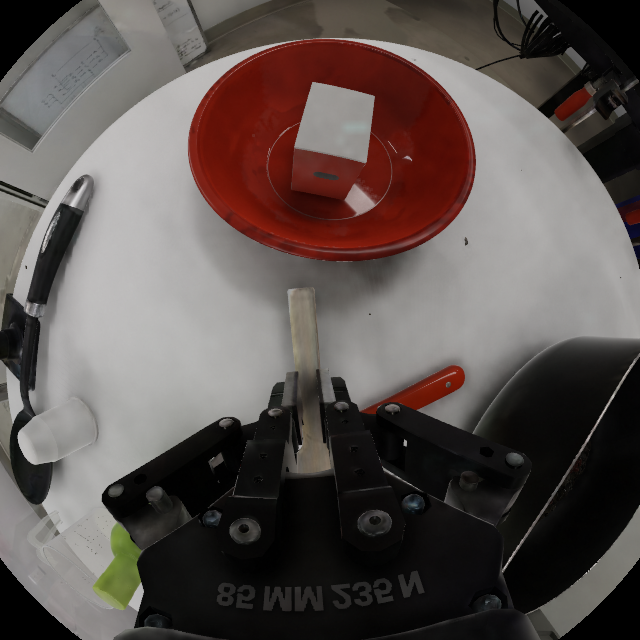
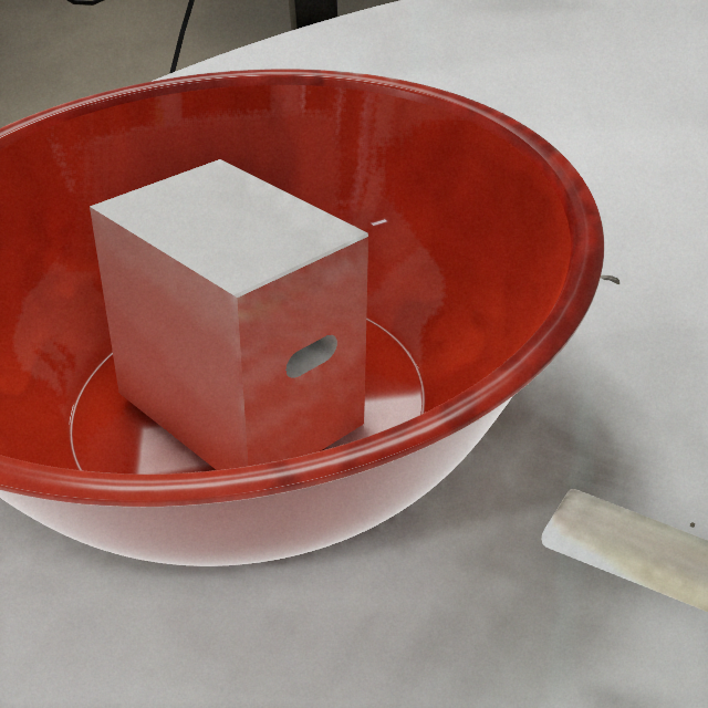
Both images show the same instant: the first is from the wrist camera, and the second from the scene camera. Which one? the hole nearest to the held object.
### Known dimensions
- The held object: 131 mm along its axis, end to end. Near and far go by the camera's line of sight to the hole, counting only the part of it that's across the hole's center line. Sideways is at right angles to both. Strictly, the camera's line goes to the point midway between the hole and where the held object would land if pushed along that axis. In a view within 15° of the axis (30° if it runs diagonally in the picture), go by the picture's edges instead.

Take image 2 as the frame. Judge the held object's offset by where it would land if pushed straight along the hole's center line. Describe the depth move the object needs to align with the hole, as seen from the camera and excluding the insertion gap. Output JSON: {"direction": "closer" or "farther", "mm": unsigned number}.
{"direction": "farther", "mm": 3}

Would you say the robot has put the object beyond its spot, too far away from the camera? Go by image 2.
No

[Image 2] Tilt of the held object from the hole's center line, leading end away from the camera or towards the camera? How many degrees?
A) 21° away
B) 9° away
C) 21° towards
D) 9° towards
D

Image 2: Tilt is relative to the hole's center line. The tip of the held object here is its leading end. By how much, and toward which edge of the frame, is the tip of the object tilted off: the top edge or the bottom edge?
11° toward the bottom edge

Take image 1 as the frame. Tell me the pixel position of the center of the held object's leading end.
(300, 288)

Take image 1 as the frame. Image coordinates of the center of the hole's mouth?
(326, 176)

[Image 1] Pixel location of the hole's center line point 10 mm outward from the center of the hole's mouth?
(323, 191)

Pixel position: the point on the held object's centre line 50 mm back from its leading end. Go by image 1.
(309, 384)

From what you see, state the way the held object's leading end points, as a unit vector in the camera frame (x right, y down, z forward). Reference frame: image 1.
[-0.09, -1.00, -0.04]

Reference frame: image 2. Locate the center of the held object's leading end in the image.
(554, 515)

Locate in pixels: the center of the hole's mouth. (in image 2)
(312, 356)

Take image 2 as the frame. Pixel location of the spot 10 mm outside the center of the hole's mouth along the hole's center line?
(344, 376)

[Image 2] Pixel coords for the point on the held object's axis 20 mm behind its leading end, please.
(668, 559)

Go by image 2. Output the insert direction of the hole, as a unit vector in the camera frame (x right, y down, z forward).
[-0.70, -0.42, 0.58]

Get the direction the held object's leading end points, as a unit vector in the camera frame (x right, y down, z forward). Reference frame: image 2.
[-0.85, -0.30, 0.42]

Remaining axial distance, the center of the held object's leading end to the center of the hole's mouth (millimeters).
66 mm

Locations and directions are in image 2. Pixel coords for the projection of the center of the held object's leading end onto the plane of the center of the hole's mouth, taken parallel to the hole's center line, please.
(302, 355)

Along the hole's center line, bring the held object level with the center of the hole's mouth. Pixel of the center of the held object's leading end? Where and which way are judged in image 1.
(321, 173)
